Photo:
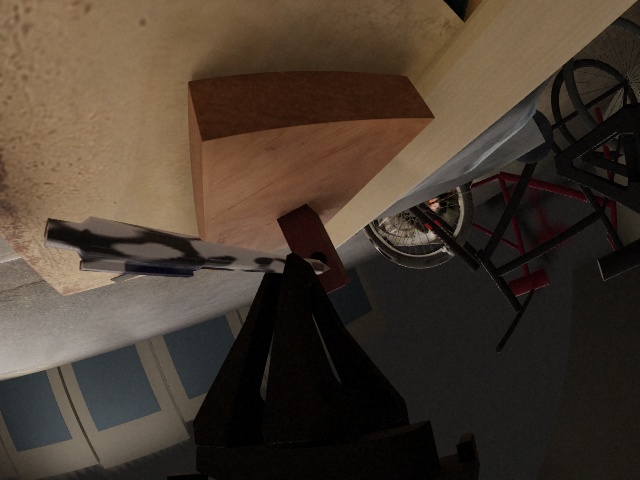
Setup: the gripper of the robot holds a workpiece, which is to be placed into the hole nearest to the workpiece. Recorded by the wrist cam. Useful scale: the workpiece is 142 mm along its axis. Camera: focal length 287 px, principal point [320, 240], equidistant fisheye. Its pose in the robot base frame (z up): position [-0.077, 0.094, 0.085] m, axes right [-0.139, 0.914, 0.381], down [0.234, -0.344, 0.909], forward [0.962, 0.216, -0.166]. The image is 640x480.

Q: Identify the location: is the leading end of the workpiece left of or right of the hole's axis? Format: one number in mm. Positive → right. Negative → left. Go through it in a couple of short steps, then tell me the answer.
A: Leading end at [329, 268], hole at [317, 260]
Gap along the axis ≈ 2.6 mm
Pushed straight in, it lands at [330, 268]
Its miss has a component of 12.1 px right
Scale that way ≈ 1.66 px/mm
Offset = 12.1 / 1.66 = 7.3 mm
So: 7.3
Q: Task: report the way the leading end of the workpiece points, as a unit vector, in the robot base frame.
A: [0.83, 0.55, 0.13]
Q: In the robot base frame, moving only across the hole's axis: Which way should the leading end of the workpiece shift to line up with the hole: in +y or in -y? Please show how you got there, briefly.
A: Move right ≈ -7.3 mm, along [-0.32, 0.87, 0.39]
Move down in the image ≈ -5.0 mm, along [0.13, -0.36, 0.92]
y: -7.3 × 0.87 + -5.0 × -0.36 = -4.6 mm
So: -y
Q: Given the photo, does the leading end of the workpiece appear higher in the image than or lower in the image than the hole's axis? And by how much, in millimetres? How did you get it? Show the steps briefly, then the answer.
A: Leading end at [329, 268], hole at [317, 260]
Gap along the axis ≈ 2.6 mm
Pushed straight in, it lands at [330, 268]
Its miss has a component of 8.3 px down in the image
Scale that way ≈ 1.68 px/mm
Offset = 8.3 / 1.68 = 4.9 mm
So: 4.9 mm lower
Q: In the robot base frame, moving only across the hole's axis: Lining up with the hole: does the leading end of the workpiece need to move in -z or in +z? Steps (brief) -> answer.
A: Move right ≈ -7.3 mm, along [-0.32, 0.87, 0.39]
Move down in the image ≈ -5.0 mm, along [0.13, -0.36, 0.92]
z: -7.3 × 0.39 + -5.0 × 0.92 = -7.4 mm
So: -z
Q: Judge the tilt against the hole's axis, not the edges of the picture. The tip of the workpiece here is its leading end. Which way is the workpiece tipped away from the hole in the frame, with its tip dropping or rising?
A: dropping
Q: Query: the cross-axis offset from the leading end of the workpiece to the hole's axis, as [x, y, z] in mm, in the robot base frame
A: [1.7, -4.5, -7.4]
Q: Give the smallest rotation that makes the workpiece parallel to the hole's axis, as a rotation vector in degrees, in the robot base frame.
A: [-3, 7, -13]
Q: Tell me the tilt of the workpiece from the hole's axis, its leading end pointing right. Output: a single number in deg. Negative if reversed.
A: 15
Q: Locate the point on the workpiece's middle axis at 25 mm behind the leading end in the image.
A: [309, 266]
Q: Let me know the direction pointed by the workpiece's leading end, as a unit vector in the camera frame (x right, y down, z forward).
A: [0.43, 0.13, 0.89]
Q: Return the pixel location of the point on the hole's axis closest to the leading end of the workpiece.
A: [317, 260]
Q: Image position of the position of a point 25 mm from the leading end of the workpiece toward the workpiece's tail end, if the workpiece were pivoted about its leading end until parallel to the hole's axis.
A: [321, 268]
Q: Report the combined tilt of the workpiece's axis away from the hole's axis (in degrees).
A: 15
